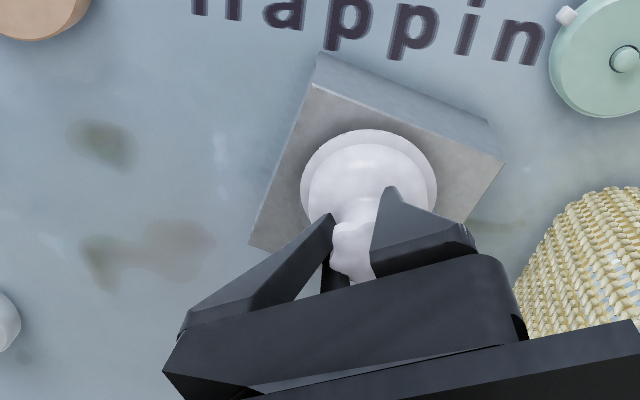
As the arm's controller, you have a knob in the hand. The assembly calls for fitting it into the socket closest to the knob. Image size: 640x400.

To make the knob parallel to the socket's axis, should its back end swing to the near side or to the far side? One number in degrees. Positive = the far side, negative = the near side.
1.6
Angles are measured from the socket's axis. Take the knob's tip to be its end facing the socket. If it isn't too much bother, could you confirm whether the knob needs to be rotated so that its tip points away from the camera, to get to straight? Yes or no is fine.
No
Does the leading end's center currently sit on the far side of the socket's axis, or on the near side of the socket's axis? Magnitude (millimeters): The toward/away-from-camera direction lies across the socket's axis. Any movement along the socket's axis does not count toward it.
13 mm to the near side
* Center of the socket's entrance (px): (367, 210)
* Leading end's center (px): (367, 190)
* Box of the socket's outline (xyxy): [299, 149, 437, 263]
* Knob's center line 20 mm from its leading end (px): (367, 218)
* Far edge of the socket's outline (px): (367, 263)
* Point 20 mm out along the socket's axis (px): (367, 239)
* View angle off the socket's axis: 34.1 degrees
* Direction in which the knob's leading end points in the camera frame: [0.08, -0.52, 0.85]
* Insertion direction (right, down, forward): [0.08, -0.54, 0.84]
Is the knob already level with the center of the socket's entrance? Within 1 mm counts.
No
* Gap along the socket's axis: 5 mm
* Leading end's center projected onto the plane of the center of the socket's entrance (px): (367, 183)
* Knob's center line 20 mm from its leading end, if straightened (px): (367, 219)
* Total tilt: 1.6 degrees
